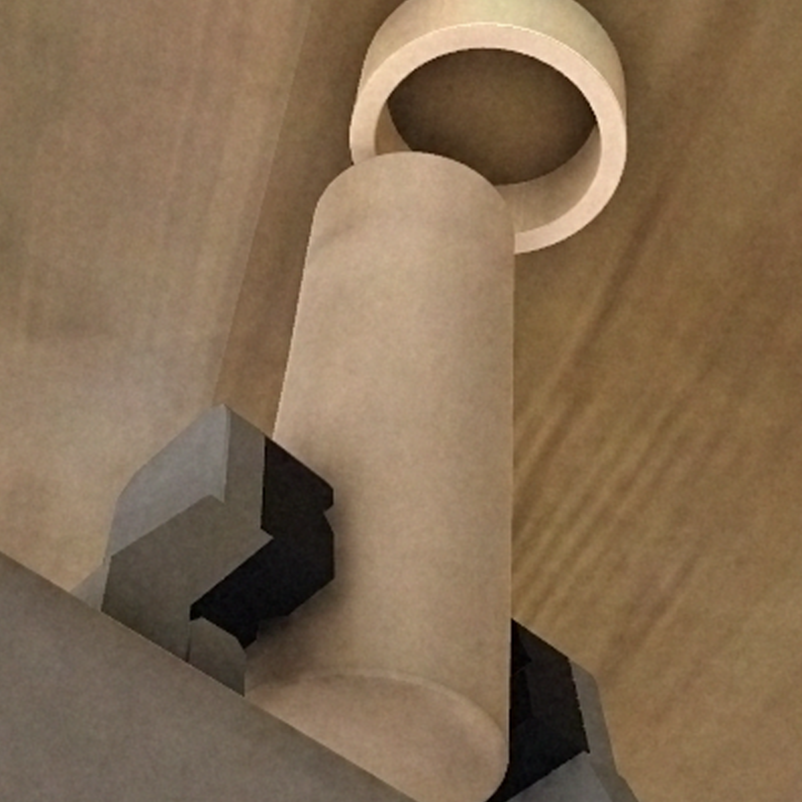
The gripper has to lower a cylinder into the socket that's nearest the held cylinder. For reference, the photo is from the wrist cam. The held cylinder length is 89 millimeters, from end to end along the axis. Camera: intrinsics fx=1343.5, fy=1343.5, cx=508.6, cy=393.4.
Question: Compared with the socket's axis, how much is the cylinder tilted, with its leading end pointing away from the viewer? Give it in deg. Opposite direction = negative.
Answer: 1

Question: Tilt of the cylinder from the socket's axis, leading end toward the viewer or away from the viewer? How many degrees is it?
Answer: Away, 1°

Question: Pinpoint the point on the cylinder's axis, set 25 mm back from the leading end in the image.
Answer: [401, 343]

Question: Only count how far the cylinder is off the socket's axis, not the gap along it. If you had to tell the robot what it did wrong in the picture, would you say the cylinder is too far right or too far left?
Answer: I'd say it's too far left.

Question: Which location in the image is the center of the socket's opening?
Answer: [487, 147]

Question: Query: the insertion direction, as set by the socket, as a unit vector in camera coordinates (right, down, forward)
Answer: [0.04, -0.70, 0.72]

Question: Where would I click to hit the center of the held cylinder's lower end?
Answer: [414, 232]

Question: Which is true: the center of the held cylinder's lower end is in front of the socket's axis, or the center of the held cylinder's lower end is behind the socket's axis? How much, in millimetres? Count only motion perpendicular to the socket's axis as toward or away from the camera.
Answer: Behind, 11.8 mm

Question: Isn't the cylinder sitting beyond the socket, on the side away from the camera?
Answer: Yes

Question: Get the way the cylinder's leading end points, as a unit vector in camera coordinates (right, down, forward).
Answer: [0.02, -0.68, 0.73]

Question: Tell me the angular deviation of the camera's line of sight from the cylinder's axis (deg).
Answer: 37°

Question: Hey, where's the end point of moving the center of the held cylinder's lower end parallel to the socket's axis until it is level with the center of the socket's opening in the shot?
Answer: [418, 204]

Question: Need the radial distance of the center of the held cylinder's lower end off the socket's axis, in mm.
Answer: 14.9 mm
